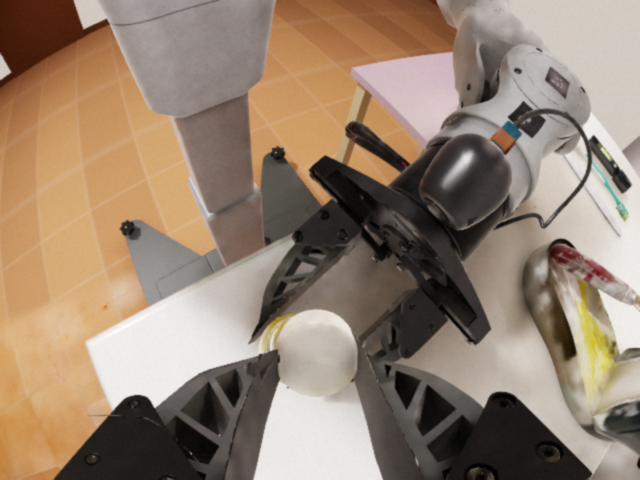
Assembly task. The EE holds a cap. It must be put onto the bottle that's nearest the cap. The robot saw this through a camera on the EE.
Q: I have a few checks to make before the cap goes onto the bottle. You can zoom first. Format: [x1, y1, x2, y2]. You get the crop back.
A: [240, 270, 370, 400]
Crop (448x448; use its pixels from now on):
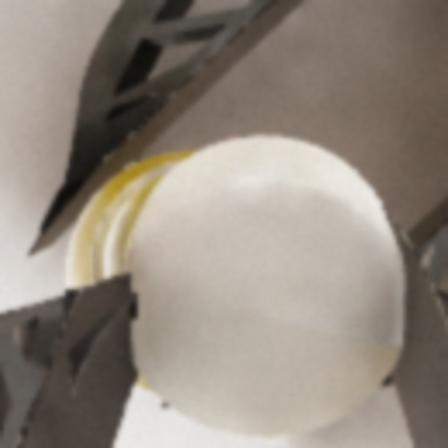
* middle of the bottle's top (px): (214, 266)
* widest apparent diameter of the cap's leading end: 262 px
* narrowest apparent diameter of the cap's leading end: 240 px
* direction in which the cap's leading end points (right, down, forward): [-0.03, -0.01, 1.00]
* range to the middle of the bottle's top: 13.7 cm
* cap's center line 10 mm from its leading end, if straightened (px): (273, 256)
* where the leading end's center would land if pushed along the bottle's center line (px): (251, 266)
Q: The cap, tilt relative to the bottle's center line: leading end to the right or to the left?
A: right
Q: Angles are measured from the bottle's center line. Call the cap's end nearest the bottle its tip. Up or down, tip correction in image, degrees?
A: Down 24°
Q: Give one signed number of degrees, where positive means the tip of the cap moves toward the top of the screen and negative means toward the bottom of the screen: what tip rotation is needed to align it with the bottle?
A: -24
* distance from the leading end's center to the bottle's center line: 4.8 mm
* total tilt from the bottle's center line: 25 degrees
